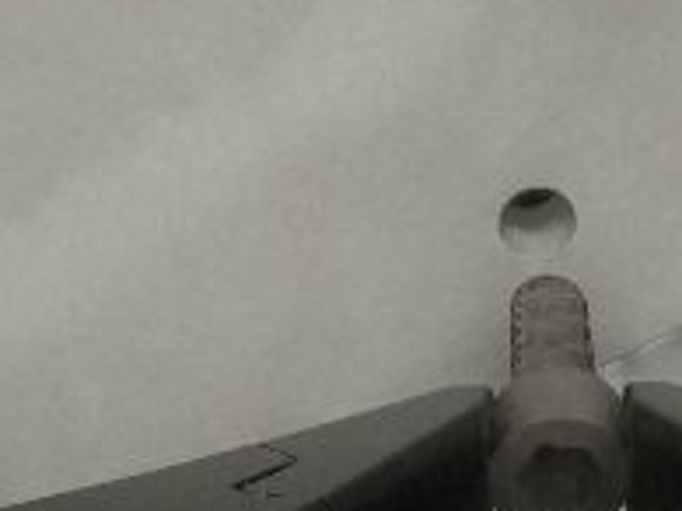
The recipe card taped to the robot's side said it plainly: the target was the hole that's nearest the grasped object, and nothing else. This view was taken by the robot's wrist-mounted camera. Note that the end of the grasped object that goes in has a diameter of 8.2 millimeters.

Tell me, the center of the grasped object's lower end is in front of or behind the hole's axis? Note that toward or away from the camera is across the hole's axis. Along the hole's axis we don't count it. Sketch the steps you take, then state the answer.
Leading end at x=548, y=307, hole at x=537, y=224
Gap along the axis ≈ 16.6 mm
Pushed straight in, it lands at x=533, y=237
Its miss has a component of 12.4 px away from the viewer
Scale that way ≈ 7.57 px/mm
Offset = 12.4 / 7.57 = 1.6 mm
So: Behind

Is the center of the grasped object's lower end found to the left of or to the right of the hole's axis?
Left
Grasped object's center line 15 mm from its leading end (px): x=554, y=389
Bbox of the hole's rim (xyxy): [499, 189, 575, 257]
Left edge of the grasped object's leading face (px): x=510, y=315
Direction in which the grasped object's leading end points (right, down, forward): [-0.08, -0.41, 0.91]
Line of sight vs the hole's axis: 27 degrees
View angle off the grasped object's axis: 31 degrees
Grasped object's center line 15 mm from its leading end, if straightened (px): x=566, y=386
